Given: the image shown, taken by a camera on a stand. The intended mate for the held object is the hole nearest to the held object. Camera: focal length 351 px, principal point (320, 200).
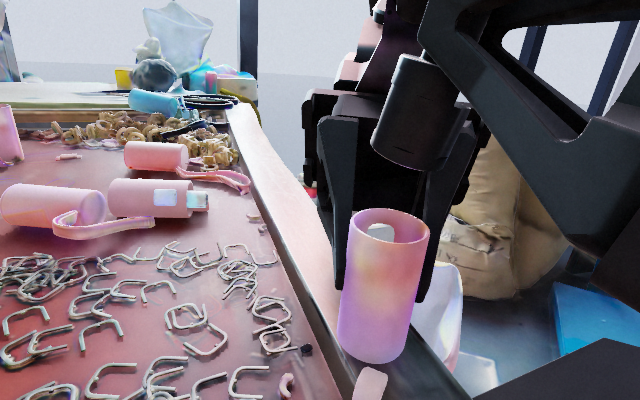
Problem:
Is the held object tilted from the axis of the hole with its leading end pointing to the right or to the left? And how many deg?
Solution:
left, 12°
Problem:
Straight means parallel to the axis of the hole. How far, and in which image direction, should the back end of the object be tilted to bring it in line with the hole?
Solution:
12° to the left
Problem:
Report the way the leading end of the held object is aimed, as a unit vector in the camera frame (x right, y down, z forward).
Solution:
[-0.26, 0.85, 0.46]
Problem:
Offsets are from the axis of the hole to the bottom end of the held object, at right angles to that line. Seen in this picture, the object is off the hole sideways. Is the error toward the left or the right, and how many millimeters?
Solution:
Toward the right, 1 mm
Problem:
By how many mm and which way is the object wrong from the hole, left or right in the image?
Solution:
1 mm right
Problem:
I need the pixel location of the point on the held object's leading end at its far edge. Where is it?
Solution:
(407, 145)
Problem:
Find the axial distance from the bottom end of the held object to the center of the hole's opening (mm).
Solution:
29 mm
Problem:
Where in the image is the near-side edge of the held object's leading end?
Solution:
(403, 167)
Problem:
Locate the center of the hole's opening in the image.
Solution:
(389, 224)
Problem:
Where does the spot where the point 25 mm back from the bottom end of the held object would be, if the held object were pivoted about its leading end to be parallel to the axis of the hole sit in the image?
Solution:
(418, 82)
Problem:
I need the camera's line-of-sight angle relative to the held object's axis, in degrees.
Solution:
74°
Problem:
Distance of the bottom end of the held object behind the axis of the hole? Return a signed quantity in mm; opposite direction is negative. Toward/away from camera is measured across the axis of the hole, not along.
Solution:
-1
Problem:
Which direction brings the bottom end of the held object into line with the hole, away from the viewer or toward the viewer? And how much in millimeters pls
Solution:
away, 1 mm
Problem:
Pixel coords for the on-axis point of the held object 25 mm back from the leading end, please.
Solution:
(434, 85)
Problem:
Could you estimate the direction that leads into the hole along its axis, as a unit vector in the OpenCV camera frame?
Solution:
[-0.08, 0.91, 0.40]
